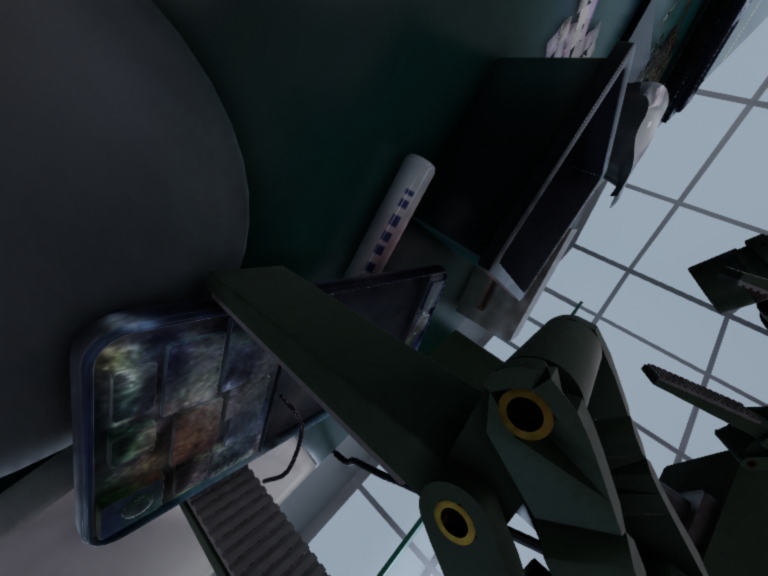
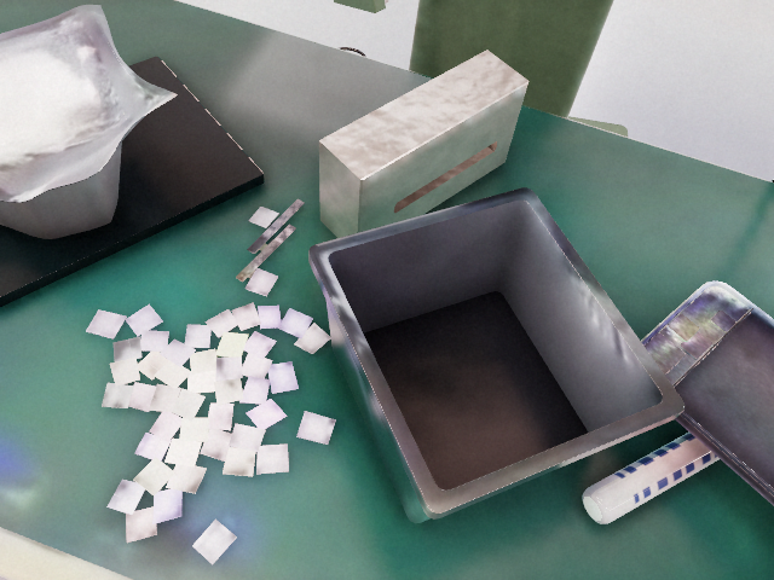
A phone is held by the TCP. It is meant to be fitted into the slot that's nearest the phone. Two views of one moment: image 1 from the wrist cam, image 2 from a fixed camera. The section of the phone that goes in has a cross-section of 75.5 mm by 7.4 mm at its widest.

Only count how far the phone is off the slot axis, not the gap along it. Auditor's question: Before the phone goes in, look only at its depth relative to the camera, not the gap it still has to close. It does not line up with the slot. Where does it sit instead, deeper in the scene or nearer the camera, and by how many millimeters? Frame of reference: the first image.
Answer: Deeper in the scene, 6.9 mm
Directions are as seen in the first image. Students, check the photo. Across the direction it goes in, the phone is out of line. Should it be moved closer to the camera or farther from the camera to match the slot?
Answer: Closer
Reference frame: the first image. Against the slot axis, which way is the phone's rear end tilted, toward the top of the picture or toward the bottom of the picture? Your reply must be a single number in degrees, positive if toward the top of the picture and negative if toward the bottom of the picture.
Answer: -1
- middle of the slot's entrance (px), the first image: (496, 275)
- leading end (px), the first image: (425, 318)
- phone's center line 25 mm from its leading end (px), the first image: (404, 327)
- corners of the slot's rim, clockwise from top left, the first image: (511, 235), (519, 239), (483, 311), (475, 307)
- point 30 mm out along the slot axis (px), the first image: (485, 277)
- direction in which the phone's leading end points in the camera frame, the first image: [0.59, -0.12, 0.80]
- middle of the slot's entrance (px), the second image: (447, 176)
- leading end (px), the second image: (666, 318)
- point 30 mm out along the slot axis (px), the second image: (486, 210)
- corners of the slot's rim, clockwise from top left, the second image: (394, 204), (498, 140), (495, 150), (393, 214)
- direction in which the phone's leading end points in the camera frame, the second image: [-0.66, -0.64, 0.39]
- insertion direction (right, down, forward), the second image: [-0.65, -0.66, 0.38]
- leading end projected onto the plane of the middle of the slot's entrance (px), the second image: (471, 154)
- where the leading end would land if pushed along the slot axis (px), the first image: (495, 293)
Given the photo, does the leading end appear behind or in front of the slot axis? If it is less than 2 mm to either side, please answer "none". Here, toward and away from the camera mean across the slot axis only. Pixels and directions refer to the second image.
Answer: behind
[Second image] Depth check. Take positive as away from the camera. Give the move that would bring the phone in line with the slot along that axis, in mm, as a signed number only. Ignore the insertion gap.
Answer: -5.0
